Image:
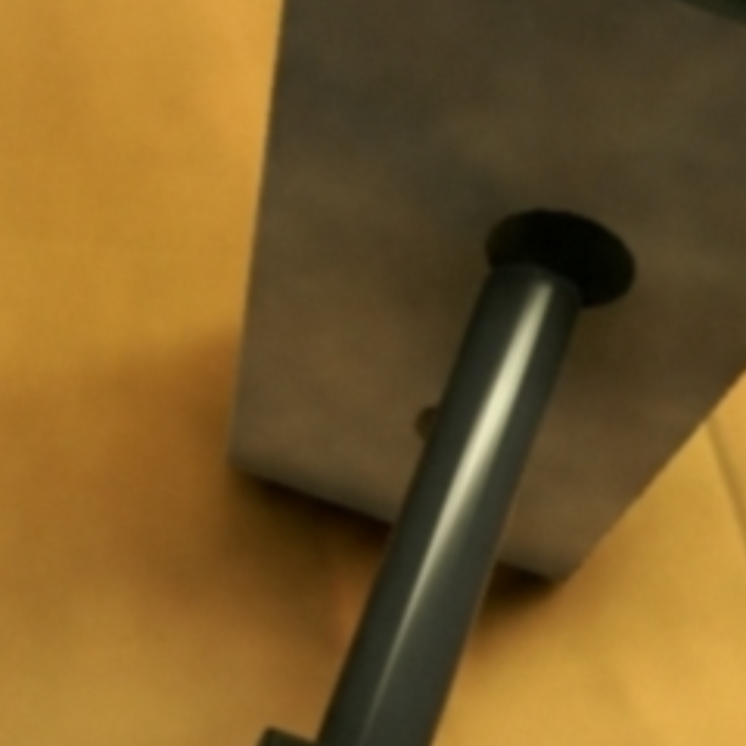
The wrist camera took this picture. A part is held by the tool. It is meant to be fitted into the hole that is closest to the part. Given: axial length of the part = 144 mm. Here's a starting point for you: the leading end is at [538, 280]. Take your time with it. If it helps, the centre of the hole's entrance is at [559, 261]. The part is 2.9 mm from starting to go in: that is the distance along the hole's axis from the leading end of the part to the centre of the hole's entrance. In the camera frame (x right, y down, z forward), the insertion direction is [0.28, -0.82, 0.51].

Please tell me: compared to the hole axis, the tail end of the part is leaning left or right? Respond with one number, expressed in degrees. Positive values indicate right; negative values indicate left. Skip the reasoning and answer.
-3

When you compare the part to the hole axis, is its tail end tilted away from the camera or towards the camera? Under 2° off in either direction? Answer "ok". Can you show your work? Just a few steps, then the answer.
If it were straight, the part would be seen about 52° from end-on
It's seen about 66° from end-on
Its tail end leans 66 - 52 = 14° away from the camera, so its leading end points towards the camera
=> away

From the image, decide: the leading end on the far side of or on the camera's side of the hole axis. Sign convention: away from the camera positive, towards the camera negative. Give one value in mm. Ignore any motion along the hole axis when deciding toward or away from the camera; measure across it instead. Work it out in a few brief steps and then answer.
Leading end at [538, 280], hole at [559, 261]
Gap along the axis ≈ 2.9 mm
Pushed straight in, it lands at [544, 260]
Its miss has a component of 3.2 px away from the camera
Scale that way ≈ 5.6 px/mm
Offset = 3.2 / 5.6 = 0.6 mm
=> 0.6

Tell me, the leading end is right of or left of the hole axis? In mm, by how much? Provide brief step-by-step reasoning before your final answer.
Leading end at [538, 280], hole at [559, 261]
Gap along the axis ≈ 2.9 mm
Pushed straight in, it lands at [544, 260]
Its miss has a component of 14.9 px left
Scale that way ≈ 8.88 px/mm
Offset = 14.9 / 8.88 = 1.7 mm
=> 1.7 mm left
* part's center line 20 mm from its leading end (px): [481, 442]
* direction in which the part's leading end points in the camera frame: [0.33, -0.90, 0.28]
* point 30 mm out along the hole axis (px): [495, 488]
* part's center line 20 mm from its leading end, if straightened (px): [495, 427]
